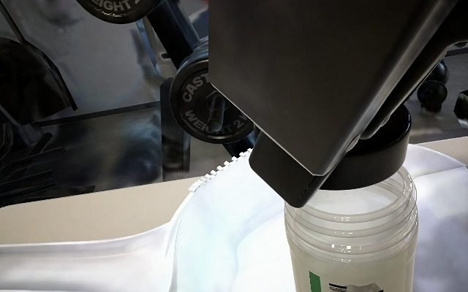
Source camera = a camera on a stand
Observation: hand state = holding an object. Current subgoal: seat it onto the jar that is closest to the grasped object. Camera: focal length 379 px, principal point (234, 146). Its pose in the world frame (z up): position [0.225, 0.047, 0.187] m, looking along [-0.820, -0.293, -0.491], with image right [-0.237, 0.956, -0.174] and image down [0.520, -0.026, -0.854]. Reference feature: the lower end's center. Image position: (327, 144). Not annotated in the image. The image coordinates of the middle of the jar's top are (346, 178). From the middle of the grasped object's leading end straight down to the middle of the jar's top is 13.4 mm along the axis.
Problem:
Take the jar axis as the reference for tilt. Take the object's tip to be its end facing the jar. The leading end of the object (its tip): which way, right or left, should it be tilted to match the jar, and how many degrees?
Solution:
Right, 5°
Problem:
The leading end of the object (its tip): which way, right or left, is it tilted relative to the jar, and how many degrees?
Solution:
Left, 5°
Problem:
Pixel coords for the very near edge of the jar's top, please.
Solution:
(349, 219)
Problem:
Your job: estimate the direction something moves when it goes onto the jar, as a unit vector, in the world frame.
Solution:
[0.00, 0.00, -1.00]
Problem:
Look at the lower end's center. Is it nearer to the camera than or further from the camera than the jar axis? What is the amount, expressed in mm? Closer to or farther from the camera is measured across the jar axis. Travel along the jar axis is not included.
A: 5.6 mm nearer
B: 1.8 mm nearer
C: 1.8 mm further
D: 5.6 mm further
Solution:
C
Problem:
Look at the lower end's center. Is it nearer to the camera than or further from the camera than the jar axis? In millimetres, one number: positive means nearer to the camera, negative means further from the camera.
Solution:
-1.8
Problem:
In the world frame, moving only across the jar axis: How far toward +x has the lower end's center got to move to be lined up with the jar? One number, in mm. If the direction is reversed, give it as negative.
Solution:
1.5
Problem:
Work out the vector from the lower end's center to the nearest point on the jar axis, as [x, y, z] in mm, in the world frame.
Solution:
[1.5, 5.9, 0.0]
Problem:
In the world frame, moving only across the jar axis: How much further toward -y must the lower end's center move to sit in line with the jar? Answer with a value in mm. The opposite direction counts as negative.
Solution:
-5.9
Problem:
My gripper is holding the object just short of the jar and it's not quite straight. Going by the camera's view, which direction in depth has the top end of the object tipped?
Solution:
Toward the camera
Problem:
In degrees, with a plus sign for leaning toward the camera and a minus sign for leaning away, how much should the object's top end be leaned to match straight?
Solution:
-2°
